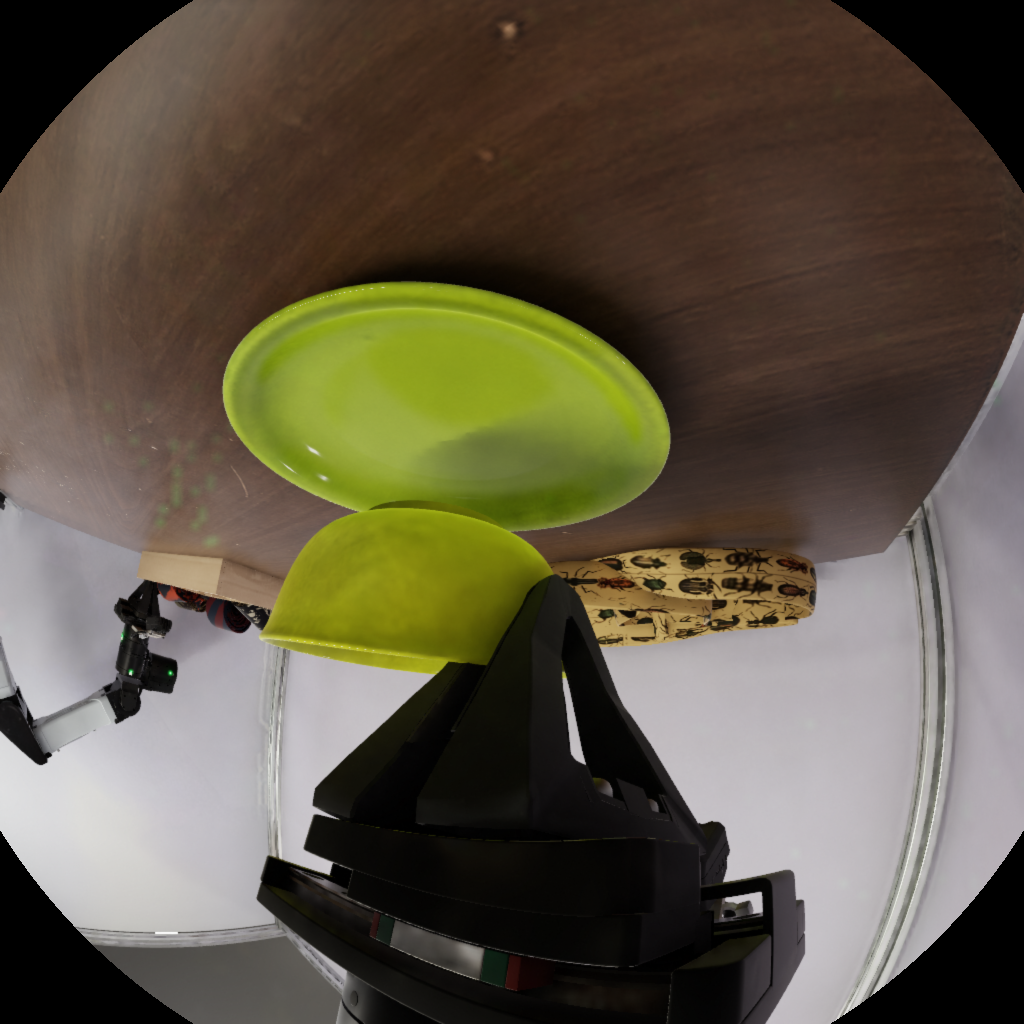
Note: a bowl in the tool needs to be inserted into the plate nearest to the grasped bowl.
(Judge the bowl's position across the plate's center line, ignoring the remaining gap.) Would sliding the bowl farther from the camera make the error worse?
Yes
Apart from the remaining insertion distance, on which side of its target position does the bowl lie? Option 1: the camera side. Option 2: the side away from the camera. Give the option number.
2
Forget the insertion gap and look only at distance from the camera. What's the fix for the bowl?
Move it toward the camera.
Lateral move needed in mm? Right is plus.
-2.0 mm
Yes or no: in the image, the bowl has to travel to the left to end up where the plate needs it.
Yes
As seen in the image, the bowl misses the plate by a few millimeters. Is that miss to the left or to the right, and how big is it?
To the right, 2.0 mm
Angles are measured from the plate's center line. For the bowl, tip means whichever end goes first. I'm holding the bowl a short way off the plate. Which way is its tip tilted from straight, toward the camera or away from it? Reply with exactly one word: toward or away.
away
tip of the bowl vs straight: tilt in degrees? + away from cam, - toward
+5°
